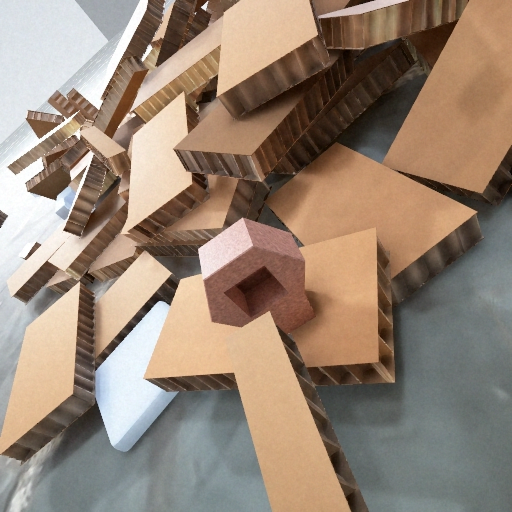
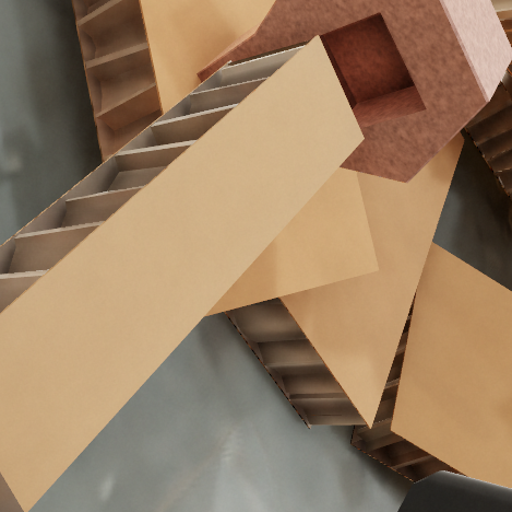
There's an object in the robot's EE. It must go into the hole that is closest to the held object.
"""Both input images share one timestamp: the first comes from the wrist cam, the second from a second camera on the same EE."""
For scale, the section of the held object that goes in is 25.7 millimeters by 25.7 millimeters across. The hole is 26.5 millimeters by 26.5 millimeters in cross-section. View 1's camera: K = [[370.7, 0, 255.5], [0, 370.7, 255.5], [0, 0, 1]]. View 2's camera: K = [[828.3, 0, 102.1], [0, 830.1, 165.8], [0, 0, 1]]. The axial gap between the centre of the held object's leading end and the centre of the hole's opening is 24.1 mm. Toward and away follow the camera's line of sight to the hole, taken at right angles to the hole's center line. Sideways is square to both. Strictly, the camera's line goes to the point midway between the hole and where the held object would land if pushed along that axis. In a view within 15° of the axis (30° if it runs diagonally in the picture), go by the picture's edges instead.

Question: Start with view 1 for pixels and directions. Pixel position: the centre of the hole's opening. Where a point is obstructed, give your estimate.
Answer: (257, 292)
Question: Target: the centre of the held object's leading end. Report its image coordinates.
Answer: (259, 335)
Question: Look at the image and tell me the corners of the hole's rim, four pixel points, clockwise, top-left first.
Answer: (223, 292), (264, 265), (289, 293), (250, 317)
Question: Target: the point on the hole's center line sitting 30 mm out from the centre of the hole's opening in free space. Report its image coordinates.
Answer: (270, 334)
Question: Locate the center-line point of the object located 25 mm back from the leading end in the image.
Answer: (274, 379)
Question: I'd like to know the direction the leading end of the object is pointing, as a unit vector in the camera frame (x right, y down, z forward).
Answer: [-0.28, -0.65, 0.70]
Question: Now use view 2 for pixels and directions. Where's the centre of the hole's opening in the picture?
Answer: (354, 78)
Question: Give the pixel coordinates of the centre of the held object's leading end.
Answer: (294, 98)
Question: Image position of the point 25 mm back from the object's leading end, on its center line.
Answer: (236, 152)
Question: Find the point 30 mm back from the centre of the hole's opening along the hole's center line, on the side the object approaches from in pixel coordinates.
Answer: (308, 133)
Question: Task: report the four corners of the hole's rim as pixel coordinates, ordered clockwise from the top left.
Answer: (286, 48), (380, 12), (426, 109), (331, 136)
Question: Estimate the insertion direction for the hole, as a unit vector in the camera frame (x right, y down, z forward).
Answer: [0.55, -0.48, 0.68]
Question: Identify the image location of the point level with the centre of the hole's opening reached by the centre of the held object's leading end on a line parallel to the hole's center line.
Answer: (332, 56)
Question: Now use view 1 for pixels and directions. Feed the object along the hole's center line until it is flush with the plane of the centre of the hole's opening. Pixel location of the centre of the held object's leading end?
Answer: (249, 302)
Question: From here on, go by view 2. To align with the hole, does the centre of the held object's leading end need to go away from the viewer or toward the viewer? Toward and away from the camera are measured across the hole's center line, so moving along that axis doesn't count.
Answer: away
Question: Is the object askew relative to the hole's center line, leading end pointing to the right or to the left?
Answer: right
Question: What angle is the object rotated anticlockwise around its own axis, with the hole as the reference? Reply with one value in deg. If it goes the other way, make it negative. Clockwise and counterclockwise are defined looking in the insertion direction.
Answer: -3
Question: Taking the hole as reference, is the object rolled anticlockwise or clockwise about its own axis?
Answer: clockwise
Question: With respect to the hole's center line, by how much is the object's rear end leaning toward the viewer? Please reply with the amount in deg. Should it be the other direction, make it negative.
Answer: -7
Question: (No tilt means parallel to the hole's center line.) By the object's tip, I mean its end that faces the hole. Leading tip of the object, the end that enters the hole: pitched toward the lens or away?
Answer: Toward the lens
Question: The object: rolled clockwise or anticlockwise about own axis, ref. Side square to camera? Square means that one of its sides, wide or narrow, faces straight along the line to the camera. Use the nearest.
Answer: clockwise
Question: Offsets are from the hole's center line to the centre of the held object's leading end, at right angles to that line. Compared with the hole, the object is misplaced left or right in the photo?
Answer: Left
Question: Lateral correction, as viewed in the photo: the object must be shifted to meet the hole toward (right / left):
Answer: Right
